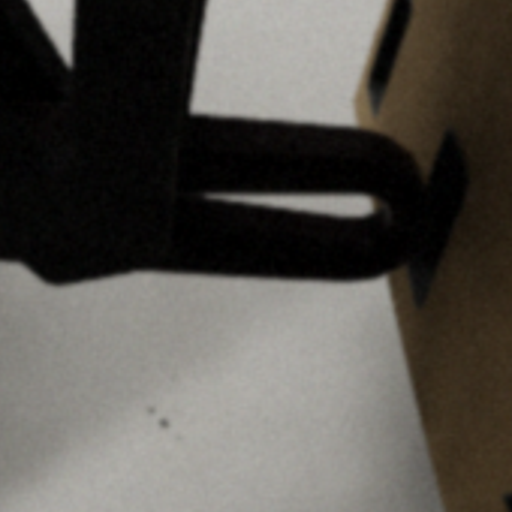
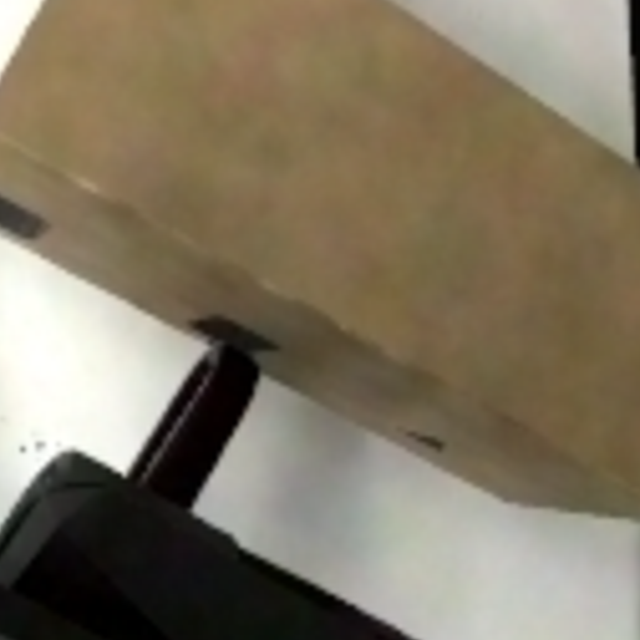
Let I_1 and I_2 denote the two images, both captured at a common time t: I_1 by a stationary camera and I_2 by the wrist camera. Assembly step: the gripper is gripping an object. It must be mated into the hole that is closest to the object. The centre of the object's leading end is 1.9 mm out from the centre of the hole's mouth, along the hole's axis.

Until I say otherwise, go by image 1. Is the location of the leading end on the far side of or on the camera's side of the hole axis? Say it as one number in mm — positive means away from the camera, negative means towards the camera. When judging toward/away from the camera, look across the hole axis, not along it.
-3

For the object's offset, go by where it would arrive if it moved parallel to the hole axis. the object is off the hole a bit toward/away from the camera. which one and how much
toward, 3 mm

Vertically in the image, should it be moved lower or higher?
Lower

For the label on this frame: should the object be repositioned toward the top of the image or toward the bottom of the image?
Bottom

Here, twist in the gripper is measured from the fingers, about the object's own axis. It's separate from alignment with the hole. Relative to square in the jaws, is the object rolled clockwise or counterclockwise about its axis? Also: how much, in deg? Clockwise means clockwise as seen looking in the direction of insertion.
Clockwise, 1.5°

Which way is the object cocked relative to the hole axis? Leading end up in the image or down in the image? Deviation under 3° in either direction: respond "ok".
Up

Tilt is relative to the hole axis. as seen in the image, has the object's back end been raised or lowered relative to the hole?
it's been lowered.

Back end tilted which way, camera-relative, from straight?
Away from the camera.

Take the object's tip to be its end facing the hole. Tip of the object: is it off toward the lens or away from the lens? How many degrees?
Toward the lens, 8.1°

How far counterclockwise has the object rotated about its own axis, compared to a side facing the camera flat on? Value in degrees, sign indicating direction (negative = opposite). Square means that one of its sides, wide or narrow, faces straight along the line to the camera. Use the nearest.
-36.0
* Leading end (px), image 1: [426, 211]
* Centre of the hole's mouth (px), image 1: [433, 219]
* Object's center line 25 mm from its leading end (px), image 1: [202, 196]
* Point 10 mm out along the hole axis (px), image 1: [350, 207]
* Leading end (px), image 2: [240, 349]
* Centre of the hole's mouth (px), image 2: [231, 335]
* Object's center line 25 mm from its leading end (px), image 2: [161, 483]
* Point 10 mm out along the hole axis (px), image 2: [206, 390]
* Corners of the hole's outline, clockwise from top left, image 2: [184, 324], [221, 315], [281, 348], [240, 353]
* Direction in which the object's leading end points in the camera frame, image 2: [0.50, -0.85, 0.16]
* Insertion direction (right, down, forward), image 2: [0.40, -0.88, 0.27]
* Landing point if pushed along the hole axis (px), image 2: [245, 339]
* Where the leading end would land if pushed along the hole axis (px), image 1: [442, 213]

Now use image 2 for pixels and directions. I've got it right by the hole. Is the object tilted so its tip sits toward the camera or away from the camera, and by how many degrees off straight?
Tip toward the camera, 6.7°

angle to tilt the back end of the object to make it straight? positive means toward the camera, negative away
+6.7°
